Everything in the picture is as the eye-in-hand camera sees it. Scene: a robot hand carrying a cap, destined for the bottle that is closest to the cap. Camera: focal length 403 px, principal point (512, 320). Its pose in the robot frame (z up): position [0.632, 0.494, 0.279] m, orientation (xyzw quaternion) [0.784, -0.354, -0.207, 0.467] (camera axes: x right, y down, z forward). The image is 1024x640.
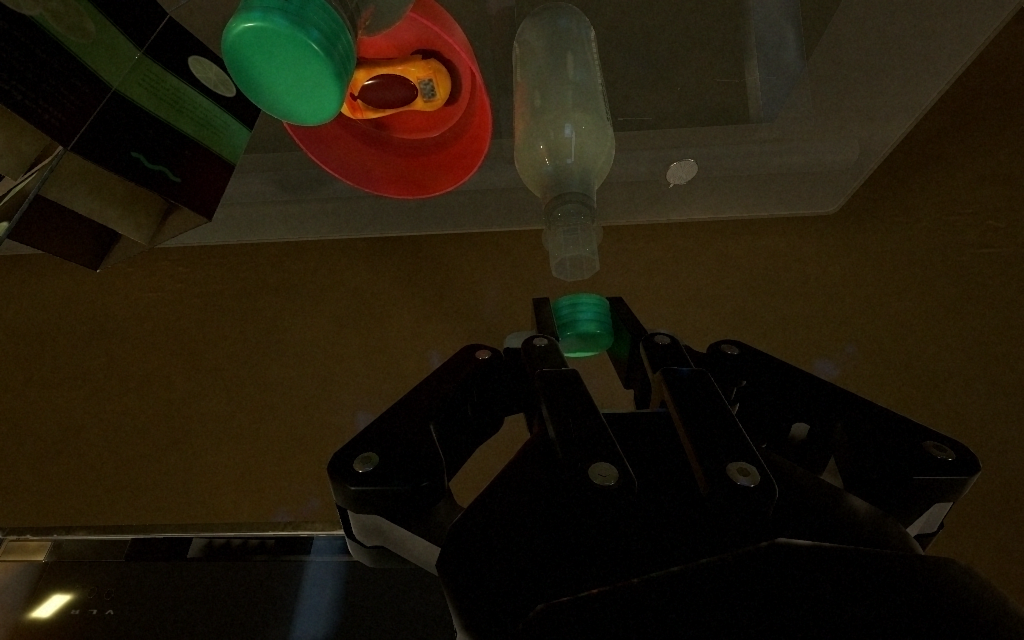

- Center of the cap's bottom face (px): (577, 308)
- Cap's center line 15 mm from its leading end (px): (581, 341)
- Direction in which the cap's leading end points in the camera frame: [-0.03, -0.89, 0.45]
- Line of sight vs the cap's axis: 62°
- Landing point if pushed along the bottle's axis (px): (575, 281)
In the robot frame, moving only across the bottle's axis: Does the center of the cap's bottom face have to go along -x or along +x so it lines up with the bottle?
+x
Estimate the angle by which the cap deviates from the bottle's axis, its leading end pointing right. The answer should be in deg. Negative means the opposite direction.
-1
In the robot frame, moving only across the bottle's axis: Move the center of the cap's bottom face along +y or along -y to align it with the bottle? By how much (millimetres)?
+y, 8 mm
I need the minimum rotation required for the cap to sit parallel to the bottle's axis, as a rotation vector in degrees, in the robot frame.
[-2, 0, 0]
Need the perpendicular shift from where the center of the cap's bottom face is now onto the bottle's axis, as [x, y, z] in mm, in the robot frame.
[6.9, 8.1, 0.0]
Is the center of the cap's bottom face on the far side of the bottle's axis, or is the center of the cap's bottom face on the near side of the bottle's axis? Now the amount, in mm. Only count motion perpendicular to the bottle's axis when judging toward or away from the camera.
Far side, 11 mm
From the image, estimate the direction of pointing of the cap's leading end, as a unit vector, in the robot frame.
[0.01, 0.04, -1.00]
